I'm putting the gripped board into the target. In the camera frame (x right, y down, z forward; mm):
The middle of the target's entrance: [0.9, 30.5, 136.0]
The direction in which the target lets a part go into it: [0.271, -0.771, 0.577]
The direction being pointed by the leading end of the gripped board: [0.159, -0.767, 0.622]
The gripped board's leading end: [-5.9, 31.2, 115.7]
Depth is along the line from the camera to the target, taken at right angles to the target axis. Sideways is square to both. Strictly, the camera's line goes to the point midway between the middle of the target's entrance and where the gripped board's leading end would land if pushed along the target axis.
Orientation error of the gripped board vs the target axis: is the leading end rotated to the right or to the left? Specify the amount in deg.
Left, 6 deg
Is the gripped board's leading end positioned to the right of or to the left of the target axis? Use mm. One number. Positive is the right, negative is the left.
-5.2
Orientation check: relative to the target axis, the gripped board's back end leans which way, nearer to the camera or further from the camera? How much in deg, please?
Nearer, 3 deg
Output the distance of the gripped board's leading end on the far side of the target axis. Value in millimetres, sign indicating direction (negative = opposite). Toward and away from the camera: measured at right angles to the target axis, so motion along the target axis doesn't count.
-15.3
